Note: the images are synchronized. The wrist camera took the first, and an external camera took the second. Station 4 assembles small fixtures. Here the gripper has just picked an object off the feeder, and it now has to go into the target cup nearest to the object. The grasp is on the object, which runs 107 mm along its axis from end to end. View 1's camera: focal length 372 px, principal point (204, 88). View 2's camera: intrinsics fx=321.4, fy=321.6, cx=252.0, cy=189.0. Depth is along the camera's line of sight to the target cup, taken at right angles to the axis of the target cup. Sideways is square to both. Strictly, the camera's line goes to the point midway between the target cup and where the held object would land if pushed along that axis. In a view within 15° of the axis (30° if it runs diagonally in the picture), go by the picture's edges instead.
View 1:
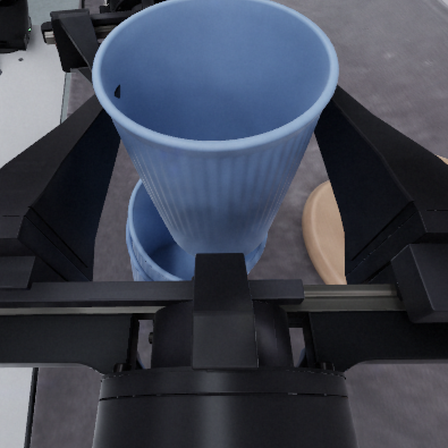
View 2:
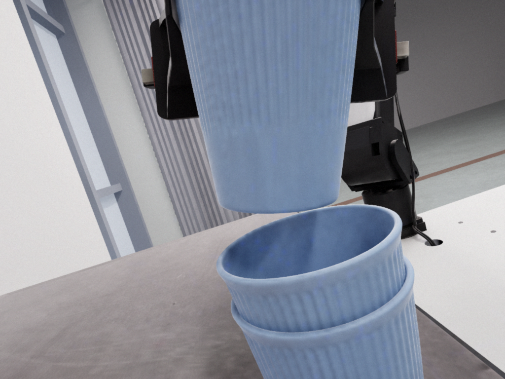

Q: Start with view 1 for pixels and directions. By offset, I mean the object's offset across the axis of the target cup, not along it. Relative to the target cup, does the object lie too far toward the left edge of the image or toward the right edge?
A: It lies too far toward the right edge.
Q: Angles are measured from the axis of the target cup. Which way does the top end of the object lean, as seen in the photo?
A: Left
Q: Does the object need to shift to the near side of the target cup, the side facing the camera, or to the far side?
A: far
